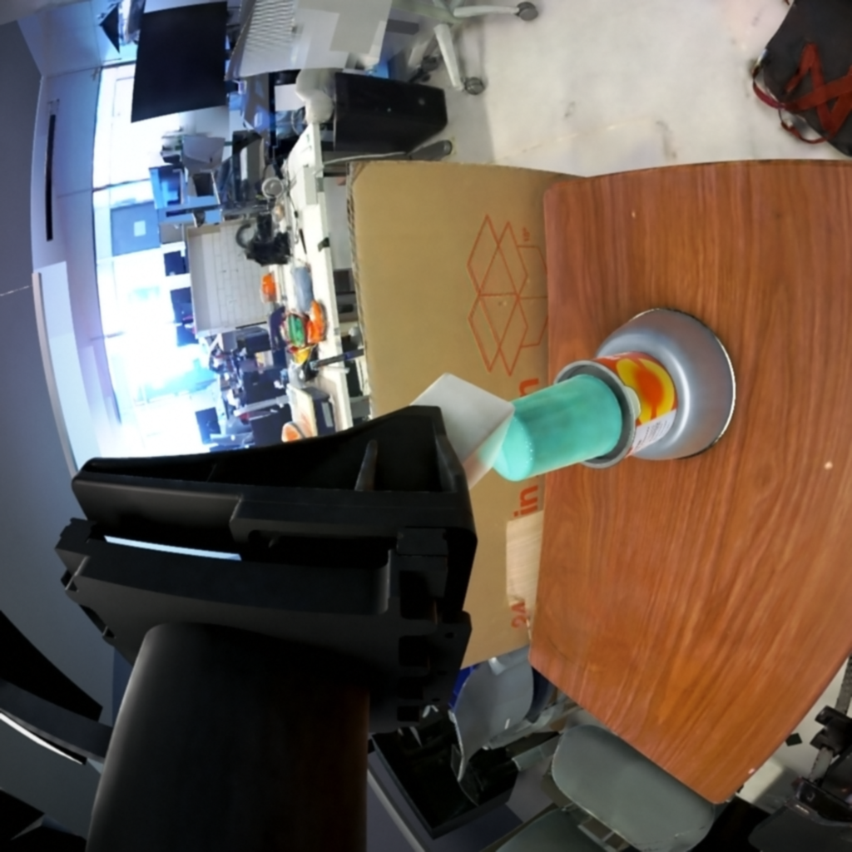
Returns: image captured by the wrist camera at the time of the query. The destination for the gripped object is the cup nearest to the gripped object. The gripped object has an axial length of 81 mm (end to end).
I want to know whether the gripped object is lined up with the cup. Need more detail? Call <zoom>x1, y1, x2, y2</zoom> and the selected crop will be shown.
<zoom>360, 320, 590, 550</zoom>
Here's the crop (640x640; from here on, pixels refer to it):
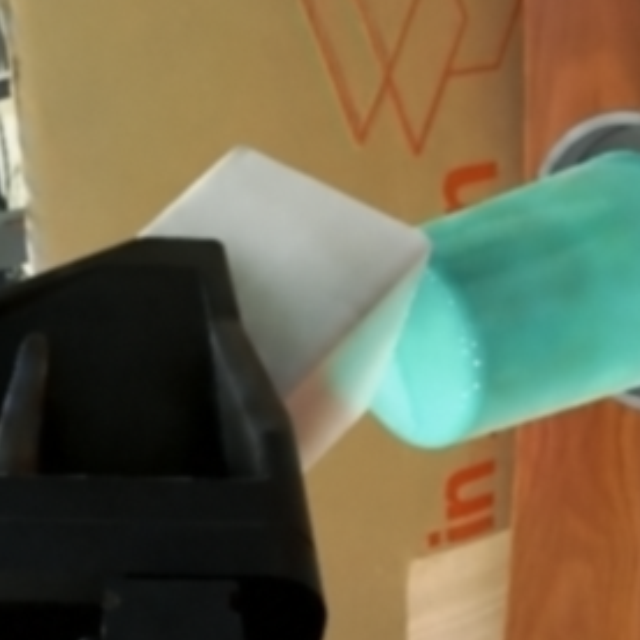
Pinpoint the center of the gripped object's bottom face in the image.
(307, 277)
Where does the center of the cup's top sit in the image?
(403, 346)
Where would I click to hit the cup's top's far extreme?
(343, 361)
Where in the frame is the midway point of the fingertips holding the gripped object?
(168, 351)
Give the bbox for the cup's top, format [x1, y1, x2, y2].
[336, 240, 477, 449]
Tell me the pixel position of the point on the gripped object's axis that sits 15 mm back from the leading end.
(263, 320)
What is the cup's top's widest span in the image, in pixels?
214 px
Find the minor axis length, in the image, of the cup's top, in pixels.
131 px
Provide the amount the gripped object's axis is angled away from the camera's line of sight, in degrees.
38.2 deg
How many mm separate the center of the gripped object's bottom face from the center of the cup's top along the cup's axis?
21.5 mm
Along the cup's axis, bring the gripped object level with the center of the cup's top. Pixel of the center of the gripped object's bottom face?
(407, 249)
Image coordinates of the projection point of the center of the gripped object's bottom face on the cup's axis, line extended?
(305, 378)
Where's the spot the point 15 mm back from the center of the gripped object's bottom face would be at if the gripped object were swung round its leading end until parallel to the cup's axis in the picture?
(229, 298)
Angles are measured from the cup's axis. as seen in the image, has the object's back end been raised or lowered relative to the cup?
it's been lowered.
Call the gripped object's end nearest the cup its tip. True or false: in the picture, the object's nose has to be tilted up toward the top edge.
False
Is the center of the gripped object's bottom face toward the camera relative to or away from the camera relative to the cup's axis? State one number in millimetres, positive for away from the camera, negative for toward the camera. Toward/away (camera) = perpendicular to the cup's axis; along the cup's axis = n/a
-9.0
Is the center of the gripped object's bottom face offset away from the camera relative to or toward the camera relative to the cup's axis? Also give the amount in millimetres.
toward, 9.0 mm
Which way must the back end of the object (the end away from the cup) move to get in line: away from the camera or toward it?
Away from the camera
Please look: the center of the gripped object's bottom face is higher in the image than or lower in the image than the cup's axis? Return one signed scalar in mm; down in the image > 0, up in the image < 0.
-15.8
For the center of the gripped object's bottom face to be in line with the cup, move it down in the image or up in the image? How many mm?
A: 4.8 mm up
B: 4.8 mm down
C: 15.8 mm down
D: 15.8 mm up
C
